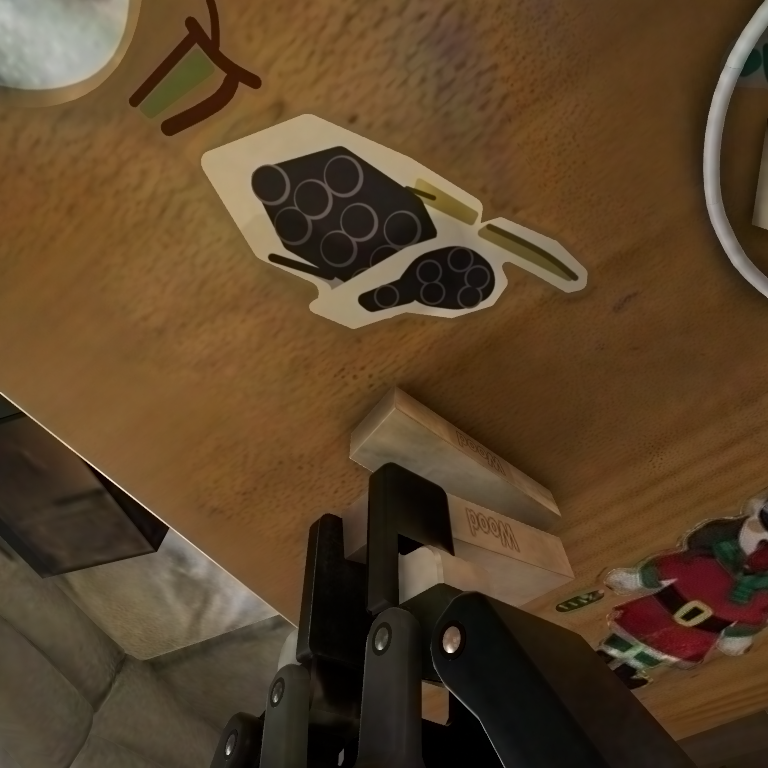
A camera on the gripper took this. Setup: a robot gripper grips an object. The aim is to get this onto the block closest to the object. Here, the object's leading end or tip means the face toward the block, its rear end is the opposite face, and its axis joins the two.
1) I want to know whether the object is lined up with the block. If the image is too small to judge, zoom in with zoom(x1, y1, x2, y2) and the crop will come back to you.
zoom(180, 320, 580, 720)
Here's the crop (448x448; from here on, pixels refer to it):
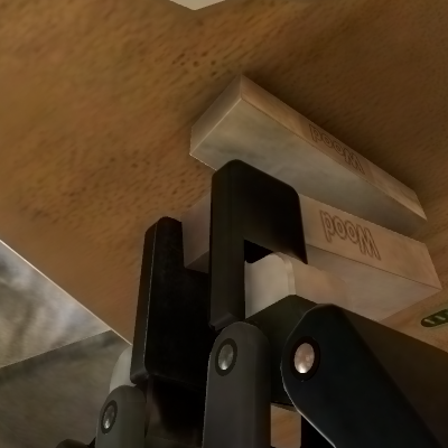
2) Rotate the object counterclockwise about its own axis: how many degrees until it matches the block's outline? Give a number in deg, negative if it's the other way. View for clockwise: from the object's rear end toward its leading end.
+1
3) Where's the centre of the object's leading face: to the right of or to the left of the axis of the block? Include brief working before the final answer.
Leading end at (312, 230), block at (313, 189)
Gap along the axis ≈ 13.9 mm
Pushed straight on, it lands at (305, 198)
Its miss has a component of 9.1 px left
Scale that way ≈ 3.33 px/mm
Offset = 9.1 / 3.33 = 2.7 mm
Answer: left
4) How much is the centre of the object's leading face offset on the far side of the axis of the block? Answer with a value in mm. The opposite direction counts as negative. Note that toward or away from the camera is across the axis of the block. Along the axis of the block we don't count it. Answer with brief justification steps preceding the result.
Leading end at (312, 230), block at (313, 189)
Gap along the axis ≈ 13.9 mm
Pushed straight on, it lands at (305, 198)
Its miss has a component of 6.8 px to the far side
Scale that way ≈ 2.57 px/mm
Offset = 6.8 / 2.57 = 2.6 mm
Answer: +2.6
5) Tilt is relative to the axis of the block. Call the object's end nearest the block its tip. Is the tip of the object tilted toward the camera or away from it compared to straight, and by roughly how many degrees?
Toward the camera, 18°
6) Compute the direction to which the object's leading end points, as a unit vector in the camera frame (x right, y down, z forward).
[-0.11, -0.71, 0.70]
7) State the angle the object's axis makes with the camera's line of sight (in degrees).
62°
